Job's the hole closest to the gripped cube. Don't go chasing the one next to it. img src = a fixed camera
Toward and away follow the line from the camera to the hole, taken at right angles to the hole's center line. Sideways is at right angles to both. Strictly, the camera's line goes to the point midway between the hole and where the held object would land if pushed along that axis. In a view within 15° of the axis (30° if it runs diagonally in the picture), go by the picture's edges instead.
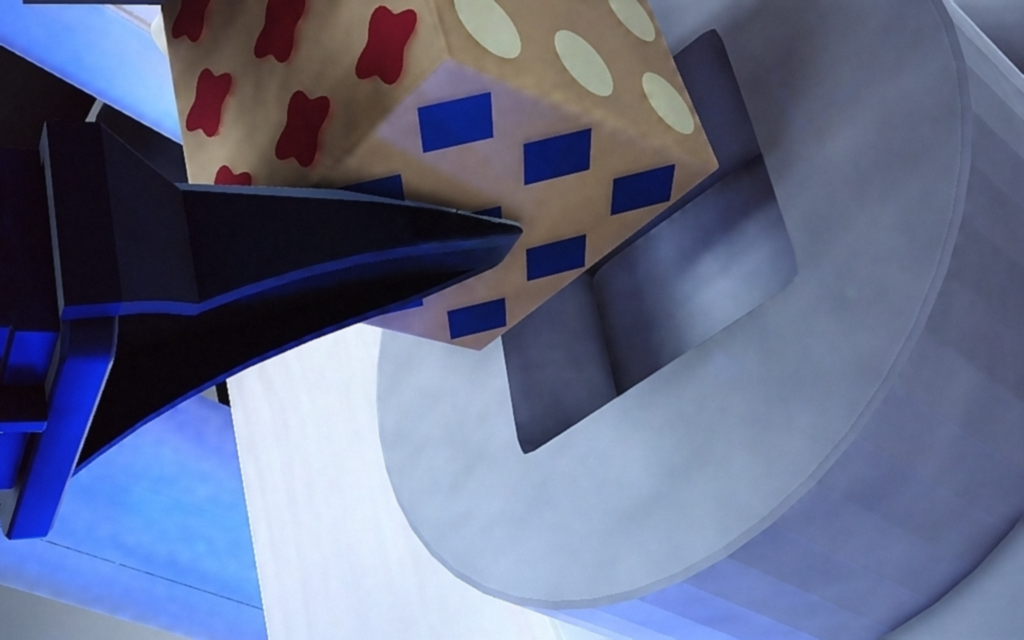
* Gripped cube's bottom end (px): [548, 136]
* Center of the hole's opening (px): [619, 237]
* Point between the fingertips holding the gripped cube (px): [461, 103]
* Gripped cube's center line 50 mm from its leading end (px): [320, 43]
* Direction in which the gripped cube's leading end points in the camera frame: [0.70, 0.18, 0.69]
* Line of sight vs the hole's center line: 50°
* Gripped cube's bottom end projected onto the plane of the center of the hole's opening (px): [606, 175]
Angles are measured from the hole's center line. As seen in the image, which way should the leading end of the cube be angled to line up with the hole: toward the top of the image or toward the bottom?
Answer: bottom
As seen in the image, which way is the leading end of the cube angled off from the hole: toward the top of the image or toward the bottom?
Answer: top
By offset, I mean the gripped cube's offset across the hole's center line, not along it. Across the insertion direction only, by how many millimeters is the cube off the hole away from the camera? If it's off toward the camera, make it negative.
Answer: +12.9 mm
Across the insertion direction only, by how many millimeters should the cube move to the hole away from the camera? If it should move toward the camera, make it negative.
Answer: -12.9 mm
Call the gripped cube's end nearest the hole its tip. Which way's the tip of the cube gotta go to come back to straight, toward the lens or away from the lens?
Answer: Toward
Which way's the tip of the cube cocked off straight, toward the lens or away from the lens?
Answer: Away
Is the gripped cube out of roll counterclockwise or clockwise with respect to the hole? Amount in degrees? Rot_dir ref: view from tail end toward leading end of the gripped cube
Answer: Clockwise, 1°
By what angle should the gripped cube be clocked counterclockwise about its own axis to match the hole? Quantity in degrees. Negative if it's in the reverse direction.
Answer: 1
